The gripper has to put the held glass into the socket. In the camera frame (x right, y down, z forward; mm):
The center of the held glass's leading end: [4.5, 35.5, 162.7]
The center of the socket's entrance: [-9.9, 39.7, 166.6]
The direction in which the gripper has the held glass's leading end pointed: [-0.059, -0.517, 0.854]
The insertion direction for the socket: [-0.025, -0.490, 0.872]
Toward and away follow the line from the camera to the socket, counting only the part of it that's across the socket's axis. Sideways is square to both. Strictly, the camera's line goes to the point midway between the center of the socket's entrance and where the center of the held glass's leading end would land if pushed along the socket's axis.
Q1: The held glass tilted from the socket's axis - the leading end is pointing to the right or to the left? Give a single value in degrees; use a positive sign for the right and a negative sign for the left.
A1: -2
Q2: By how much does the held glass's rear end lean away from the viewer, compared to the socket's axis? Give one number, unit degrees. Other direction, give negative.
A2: 2
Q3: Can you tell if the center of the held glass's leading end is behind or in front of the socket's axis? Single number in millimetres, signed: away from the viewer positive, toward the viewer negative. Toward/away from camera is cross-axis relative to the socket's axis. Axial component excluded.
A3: -6
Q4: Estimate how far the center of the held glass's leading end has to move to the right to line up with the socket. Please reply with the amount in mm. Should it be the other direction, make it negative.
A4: -14
